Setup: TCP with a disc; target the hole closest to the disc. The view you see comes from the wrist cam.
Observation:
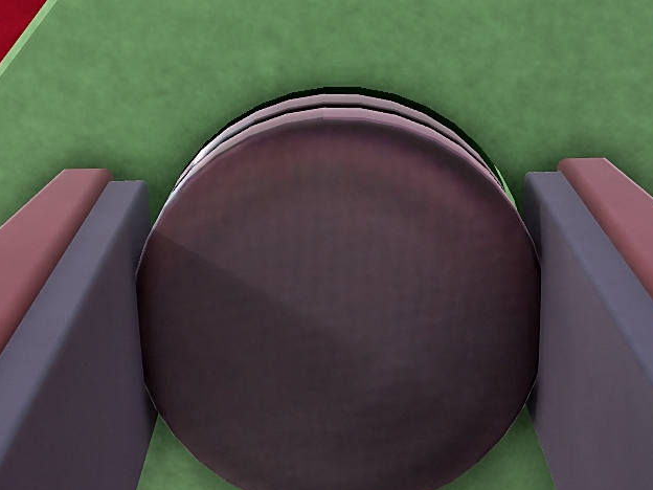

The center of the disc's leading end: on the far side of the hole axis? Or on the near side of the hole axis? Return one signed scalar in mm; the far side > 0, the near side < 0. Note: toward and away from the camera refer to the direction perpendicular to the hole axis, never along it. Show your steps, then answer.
Leading end at (339, 283), hole at (341, 276)
Gap along the axis ≈ 8.3 mm
Pushed straight in, it lands at (337, 257)
Its miss has a component of 19.2 px to the near side
Scale that way ≈ 10.19 px/mm
Offset = 19.2 / 10.19 = 1.9 mm
=> -1.9

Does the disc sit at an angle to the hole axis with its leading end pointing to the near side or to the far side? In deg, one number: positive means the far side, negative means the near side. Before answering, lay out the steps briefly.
Leading end at (339, 283)
10 mm back along its center line: (340, 317)
If it were straight, that would be at (342, 319)
The difference has a component of 1.5 px to the near side
At about 11.71 px/mm, that's 1.5 / 11.71 = 0.1 mm
Its back end leans asin(0.1 / 10) = 1° that way, so its leading end points to the far side
=> 1

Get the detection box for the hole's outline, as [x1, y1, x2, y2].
[153, 87, 525, 446]

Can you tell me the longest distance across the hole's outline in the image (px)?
373

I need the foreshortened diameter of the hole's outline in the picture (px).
357

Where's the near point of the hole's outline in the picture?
(326, 86)

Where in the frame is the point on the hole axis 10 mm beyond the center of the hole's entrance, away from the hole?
(344, 309)

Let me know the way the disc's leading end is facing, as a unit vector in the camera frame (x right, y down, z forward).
[-0.04, -0.37, 0.93]
